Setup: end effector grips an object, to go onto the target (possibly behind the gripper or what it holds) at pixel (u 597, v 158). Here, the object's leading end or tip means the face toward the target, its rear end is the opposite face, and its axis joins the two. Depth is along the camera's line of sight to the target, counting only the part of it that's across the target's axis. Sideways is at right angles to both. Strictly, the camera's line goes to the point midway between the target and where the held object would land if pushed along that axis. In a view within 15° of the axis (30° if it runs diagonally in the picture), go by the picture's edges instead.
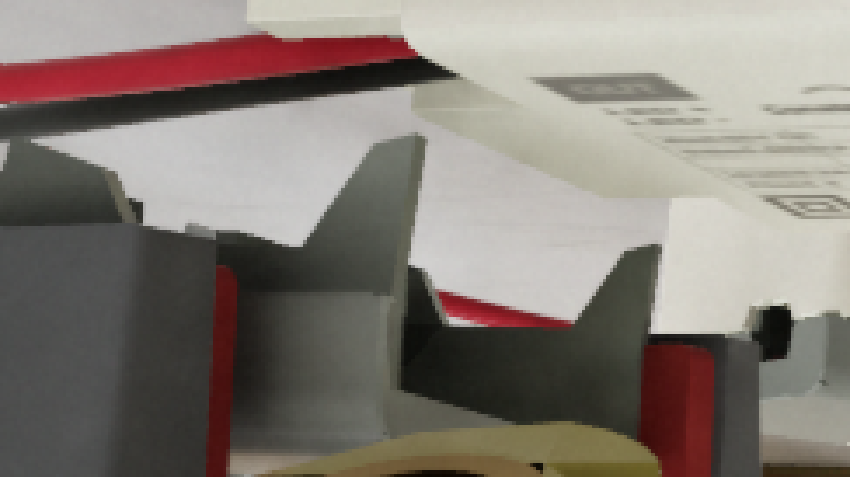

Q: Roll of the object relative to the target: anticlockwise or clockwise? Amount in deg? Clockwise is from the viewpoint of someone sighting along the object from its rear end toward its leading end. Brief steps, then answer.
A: Across its leading end, its midline runs from (209, 189) to (557, 197)
Matched to the target, that would run from (235, 196) to (537, 190)
So it's rolled about 12° clockwise
Final answer: Clockwise, 12°
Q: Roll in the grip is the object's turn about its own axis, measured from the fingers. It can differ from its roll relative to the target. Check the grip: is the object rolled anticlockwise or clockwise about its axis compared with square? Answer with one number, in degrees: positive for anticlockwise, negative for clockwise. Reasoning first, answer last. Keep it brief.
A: Across its leading end, its midline runs from (209, 189) to (557, 197)
Square in the fingers, that would run from (238, 197) to (535, 189)
So it's rolled about 13° clockwise
Final answer: -13
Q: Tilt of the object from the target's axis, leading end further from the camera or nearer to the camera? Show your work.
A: Leading end at (383, 193)
10 mm back along its center line: (371, 353)
If it were straight, that would be at (363, 352)
The difference has a component of 1.4 px further from the camera
At about 2.43 px/mm, that's 1.4 / 2.43 = 0.6 mm
Its rear end leans asin(0.6 / 10) = 3° that way, so its leading end points nearer to the camera
Final answer: Nearer
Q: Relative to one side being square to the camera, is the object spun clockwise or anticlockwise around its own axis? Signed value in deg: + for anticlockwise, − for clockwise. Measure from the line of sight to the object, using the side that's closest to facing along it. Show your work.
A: Across its leading end, its midline runs from (209, 189) to (557, 197)
Square to the camera, that would run from (179, 172) to (571, 212)
So it's rolled about 28° anticlockwise
Final answer: +28
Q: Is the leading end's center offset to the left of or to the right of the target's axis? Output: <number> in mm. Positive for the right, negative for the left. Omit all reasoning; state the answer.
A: -12.0
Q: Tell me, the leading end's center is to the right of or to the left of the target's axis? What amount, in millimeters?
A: Left, 12.0 mm
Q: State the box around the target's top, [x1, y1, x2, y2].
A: [400, 106, 769, 201]
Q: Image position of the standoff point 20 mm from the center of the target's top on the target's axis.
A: (564, 470)
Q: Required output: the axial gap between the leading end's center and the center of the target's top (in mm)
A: 3.6 mm
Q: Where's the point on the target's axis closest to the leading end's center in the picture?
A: (591, 214)
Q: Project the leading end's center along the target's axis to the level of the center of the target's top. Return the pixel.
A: (390, 136)
